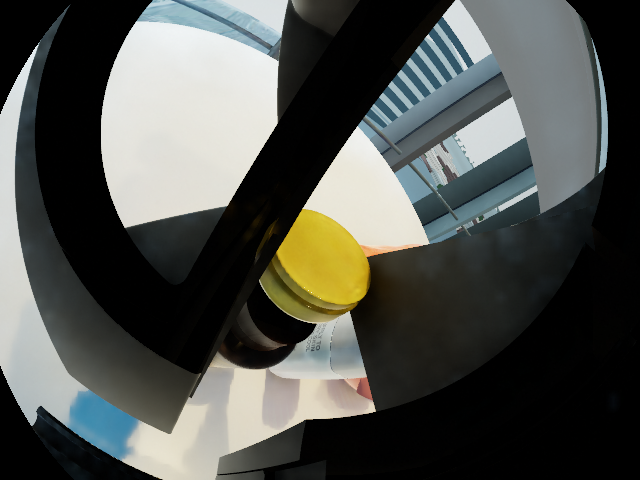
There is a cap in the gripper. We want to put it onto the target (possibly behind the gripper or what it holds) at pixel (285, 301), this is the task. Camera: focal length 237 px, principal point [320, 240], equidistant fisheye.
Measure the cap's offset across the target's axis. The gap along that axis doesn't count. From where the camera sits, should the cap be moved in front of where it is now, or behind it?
in front
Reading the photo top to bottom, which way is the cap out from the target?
Toward the top
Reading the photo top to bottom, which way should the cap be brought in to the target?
Toward the bottom
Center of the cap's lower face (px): [306, 272]
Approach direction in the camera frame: [-0.65, 0.43, 0.62]
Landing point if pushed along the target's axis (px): [295, 278]
